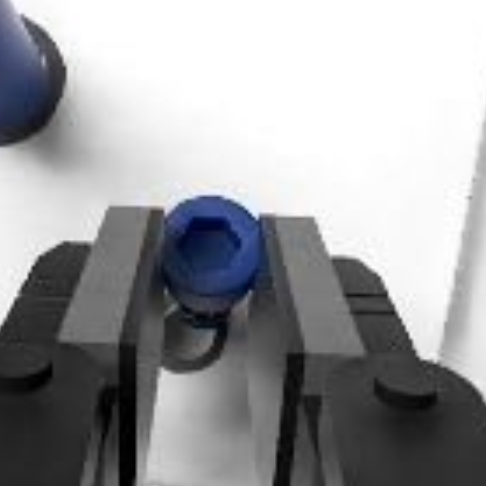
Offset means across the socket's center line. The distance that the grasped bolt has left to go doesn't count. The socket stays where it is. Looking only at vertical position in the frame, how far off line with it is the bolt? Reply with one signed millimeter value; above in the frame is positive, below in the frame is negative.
+3.9 mm

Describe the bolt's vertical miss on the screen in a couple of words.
Too far up

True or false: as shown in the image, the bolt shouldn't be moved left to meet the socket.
False

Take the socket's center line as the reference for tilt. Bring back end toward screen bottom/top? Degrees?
Toward screen bottom, 10°
